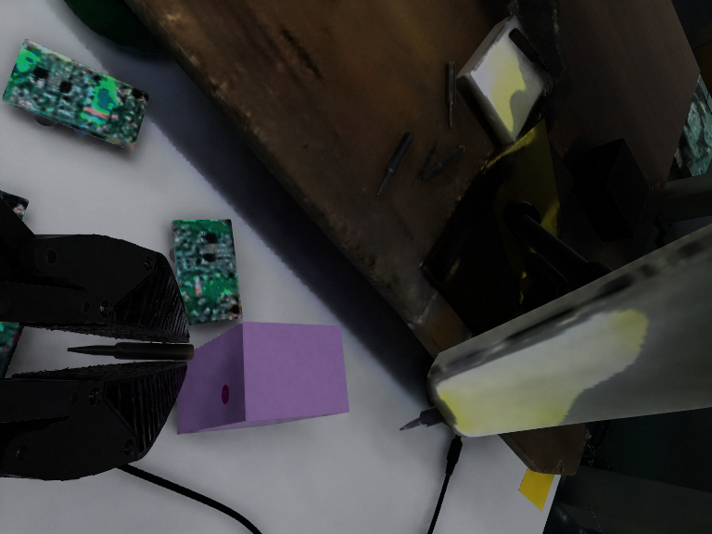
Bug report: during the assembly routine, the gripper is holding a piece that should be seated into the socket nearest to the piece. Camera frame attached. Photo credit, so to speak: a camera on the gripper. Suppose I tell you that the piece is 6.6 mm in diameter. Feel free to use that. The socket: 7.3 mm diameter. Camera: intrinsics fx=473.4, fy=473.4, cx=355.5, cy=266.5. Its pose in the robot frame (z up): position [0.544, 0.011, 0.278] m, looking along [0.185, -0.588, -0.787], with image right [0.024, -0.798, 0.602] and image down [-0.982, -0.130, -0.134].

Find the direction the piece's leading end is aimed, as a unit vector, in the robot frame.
[0.00, -1.00, 0.00]

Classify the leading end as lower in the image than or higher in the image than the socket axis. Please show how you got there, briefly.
Leading end at [191, 352], socket at [225, 394]
Gap along the axis ≈ 16.6 mm
Pushed straight in, it lands at [229, 352]
Its miss has a component of 42.1 px toward the top of the picture
Scale that way ≈ 2.35 px/mm
Offset = 42.1 / 2.35 = 17.9 mm
=> Higher

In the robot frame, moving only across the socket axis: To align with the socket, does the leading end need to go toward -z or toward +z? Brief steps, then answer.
Move toward the bottom of the picture ≈ 17.9 mm, along [-1.00, -0.02, 0.05]
Move away from the viewer ≈ 3.4 mm, along [-0.05, 0.00, -1.00]
z: 17.9 × 0.05 + 3.4 × -1.0 = -2.5 mm
=> -z

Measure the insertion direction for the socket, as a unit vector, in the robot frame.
[0.02, -1.00, 0.00]

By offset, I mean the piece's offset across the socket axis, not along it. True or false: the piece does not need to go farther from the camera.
False

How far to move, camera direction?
3.4 mm away from the camera.

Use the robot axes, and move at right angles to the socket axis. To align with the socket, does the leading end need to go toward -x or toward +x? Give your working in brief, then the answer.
Move toward the bottom of the picture ≈ 17.9 mm, along [-1.00, -0.02, 0.05]
Move away from the viewer ≈ 3.4 mm, along [-0.05, 0.00, -1.00]
x: 17.9 × -1.0 + 3.4 × -0.05 = -18.1 mm
=> -x

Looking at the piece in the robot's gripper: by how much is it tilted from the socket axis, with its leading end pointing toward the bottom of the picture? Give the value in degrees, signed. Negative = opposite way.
1

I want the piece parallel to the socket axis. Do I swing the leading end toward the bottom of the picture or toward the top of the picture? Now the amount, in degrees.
1 degree up

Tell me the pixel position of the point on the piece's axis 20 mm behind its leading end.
[140, 351]

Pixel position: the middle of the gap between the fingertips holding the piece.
[177, 352]

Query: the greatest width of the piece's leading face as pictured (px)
16

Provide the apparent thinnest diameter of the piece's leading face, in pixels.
5

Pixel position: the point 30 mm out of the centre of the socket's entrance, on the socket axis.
[152, 398]

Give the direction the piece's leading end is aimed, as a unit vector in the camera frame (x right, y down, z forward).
[0.80, 0.13, 0.58]

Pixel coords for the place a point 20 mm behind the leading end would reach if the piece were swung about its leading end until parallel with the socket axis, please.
[140, 352]

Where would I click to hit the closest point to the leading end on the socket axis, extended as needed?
[186, 396]
